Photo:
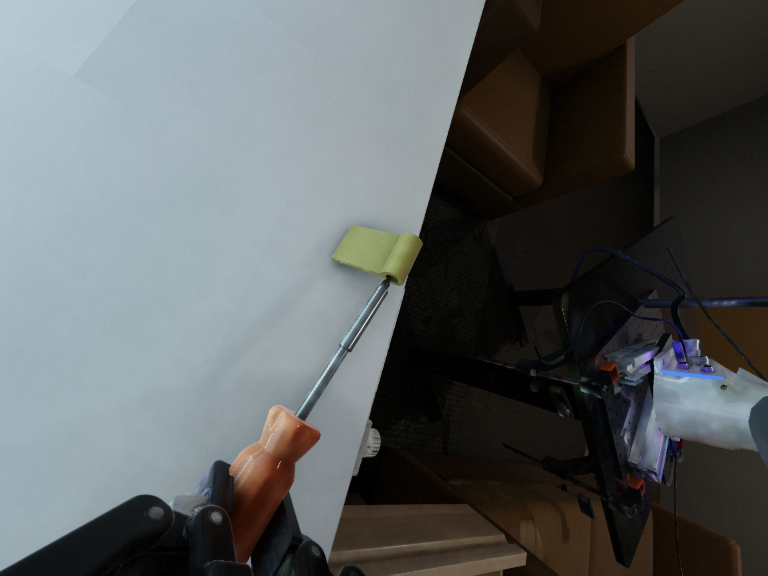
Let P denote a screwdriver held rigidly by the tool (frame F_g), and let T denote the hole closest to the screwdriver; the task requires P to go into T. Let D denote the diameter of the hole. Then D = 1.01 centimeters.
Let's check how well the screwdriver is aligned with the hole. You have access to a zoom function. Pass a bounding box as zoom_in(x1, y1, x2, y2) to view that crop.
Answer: zoom_in(320, 240, 420, 340)
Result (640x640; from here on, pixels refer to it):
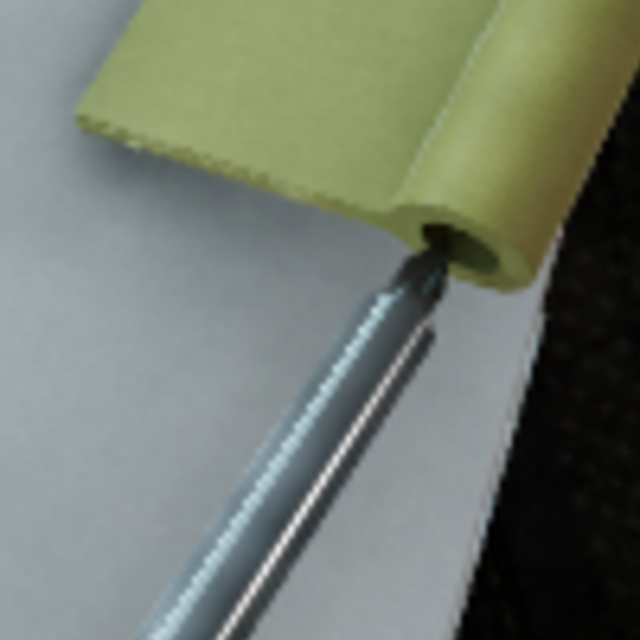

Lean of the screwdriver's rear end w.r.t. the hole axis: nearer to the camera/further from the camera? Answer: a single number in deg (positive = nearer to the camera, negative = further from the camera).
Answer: 7

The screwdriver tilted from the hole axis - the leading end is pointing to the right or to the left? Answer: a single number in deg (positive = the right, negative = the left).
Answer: 5

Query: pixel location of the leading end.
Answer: (447, 242)

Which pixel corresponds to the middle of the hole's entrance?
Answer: (460, 248)

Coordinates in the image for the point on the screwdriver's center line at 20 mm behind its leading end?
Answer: (358, 380)

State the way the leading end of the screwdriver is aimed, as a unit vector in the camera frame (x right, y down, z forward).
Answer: [0.48, -0.75, 0.45]

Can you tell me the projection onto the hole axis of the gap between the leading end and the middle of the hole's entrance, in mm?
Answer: 0.2

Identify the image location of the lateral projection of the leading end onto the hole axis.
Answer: (459, 249)

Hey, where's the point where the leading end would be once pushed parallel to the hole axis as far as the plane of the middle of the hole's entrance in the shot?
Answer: (448, 240)

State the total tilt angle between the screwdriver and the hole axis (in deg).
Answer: 8
